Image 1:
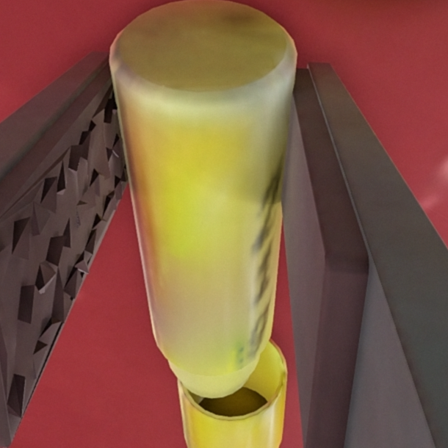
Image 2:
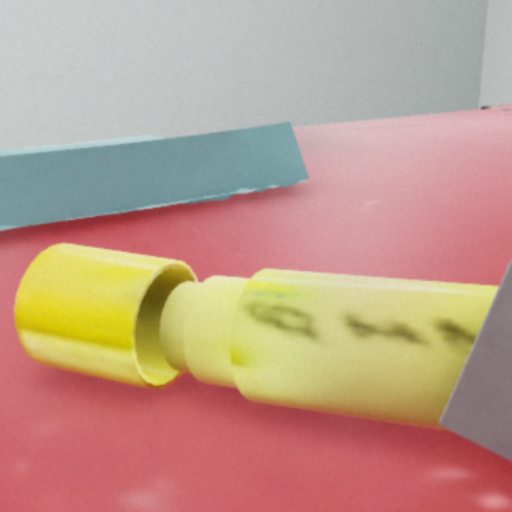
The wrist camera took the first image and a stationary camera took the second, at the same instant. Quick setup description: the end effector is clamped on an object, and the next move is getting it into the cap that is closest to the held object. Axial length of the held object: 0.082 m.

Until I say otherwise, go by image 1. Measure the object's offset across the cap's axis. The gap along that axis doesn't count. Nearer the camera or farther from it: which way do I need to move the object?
Nearer the camera.
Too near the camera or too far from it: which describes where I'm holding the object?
Too far from it.
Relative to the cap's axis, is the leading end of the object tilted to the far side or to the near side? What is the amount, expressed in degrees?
5° to the far side
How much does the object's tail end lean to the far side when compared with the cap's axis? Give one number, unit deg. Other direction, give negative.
-5
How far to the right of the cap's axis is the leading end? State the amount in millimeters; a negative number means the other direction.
-4
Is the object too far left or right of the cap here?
left
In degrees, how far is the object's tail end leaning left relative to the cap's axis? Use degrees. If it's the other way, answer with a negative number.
-1
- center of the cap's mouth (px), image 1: x=232, y=371
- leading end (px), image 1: x=214, y=360
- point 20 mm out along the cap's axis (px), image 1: x=231, y=315
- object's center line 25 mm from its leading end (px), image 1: x=212, y=296
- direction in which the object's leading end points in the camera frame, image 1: [-0.03, 0.72, 0.70]
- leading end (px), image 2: x=186, y=326
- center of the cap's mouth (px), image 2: x=168, y=325
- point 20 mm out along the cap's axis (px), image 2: x=266, y=343
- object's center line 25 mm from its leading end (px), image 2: x=306, y=340
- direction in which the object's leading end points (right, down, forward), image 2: [-0.92, -0.10, 0.37]
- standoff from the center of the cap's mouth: 1 mm
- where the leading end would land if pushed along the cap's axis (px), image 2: x=180, y=325
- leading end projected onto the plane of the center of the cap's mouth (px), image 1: x=214, y=363
